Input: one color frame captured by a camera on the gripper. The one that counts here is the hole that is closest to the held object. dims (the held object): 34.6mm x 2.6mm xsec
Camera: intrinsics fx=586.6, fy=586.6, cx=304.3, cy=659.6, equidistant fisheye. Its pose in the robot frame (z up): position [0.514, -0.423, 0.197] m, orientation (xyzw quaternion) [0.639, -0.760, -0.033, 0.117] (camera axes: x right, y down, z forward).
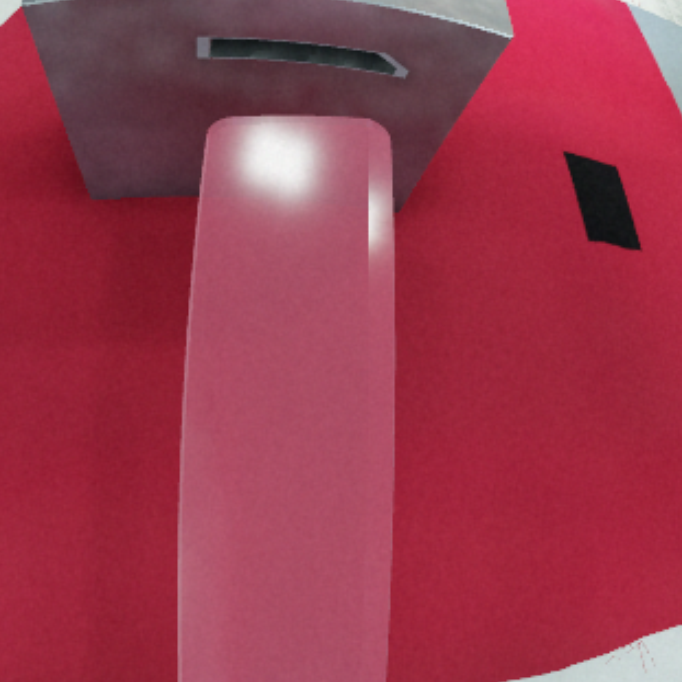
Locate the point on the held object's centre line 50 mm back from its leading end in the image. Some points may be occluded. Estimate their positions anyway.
[291, 335]
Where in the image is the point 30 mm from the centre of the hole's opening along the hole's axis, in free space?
[300, 152]
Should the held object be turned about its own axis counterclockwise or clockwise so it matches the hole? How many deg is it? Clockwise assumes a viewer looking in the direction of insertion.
clockwise, 8°
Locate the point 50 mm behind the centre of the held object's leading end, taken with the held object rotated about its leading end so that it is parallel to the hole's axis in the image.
[291, 338]
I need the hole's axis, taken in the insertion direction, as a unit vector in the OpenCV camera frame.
[0.03, -0.98, -0.20]
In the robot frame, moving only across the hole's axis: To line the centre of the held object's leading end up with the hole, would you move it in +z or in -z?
+z
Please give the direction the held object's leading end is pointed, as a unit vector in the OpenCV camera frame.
[0.03, -0.98, -0.18]
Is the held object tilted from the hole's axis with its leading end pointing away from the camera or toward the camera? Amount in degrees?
away, 1°
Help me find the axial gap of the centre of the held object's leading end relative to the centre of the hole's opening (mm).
18.3 mm
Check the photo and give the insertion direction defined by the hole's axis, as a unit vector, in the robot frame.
[0.98, -0.18, 0.00]
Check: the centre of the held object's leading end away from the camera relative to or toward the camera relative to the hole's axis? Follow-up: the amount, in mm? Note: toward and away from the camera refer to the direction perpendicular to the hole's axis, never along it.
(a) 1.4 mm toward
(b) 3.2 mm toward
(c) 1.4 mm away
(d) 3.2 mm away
d
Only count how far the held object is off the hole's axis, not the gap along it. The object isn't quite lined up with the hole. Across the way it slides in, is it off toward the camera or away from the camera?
away
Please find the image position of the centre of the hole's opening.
[304, 52]
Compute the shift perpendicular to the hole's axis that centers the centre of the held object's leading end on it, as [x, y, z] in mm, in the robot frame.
[0.0, 0.0, 3.3]
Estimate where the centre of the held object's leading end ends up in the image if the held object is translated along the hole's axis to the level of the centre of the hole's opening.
[302, 62]
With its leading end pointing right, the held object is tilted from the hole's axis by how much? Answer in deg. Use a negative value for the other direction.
0
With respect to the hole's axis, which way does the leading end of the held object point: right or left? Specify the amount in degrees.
0°
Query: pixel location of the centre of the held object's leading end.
[299, 119]
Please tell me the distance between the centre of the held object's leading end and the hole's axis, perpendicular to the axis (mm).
3.3 mm
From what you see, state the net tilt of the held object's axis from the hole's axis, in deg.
1°
